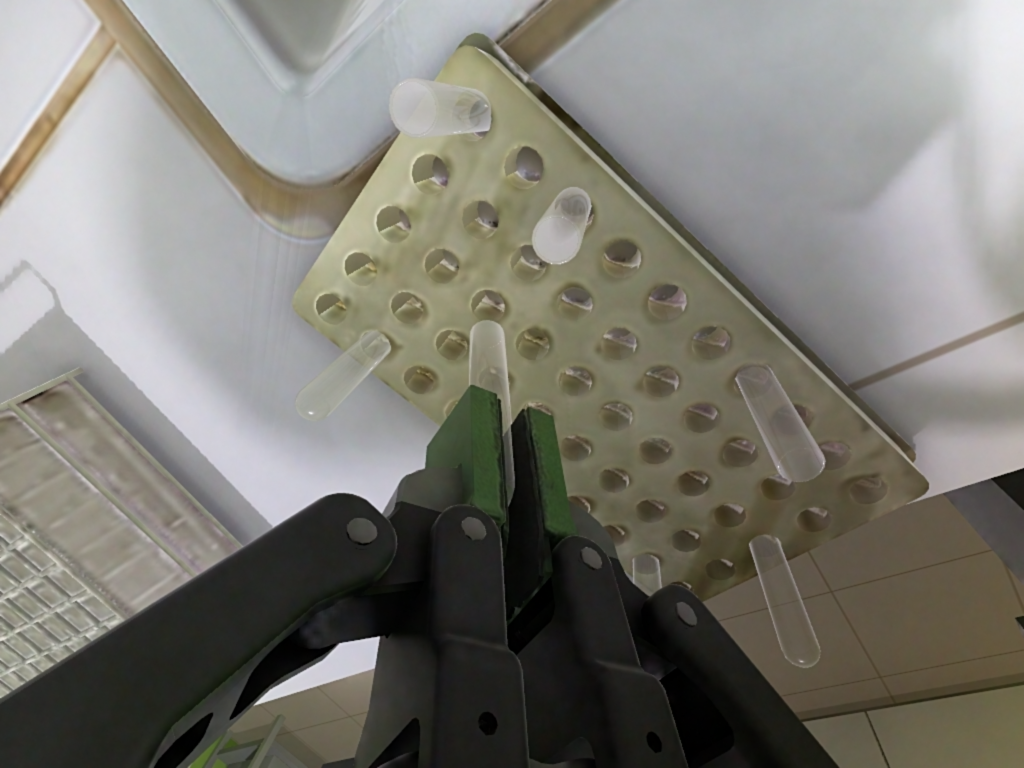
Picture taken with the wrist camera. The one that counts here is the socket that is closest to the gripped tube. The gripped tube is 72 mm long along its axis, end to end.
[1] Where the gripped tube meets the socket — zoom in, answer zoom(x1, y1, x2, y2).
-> zoom(400, 270, 570, 440)
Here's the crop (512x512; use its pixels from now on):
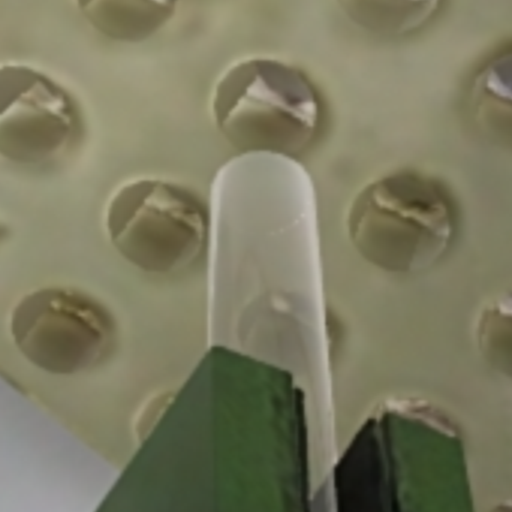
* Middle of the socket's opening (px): (264, 110)
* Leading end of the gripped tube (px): (262, 193)
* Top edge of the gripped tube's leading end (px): (261, 148)
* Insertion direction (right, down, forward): [0.18, -0.46, 0.87]
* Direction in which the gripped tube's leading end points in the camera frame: [-0.06, -0.60, 0.80]
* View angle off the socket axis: 23°
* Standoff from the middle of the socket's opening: 16 mm
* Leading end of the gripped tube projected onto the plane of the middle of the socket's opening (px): (291, 144)
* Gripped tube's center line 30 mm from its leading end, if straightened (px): (190, 314)
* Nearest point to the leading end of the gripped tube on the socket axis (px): (232, 157)
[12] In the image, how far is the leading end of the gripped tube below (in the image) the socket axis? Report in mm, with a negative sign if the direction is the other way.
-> 4
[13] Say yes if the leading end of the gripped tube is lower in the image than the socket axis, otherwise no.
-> Yes
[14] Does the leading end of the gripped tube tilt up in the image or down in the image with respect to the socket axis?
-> Up
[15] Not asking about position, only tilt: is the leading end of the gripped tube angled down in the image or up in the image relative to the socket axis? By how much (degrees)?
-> Up, 10°
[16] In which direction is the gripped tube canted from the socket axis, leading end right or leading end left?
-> Left
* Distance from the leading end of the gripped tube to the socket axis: 5 mm
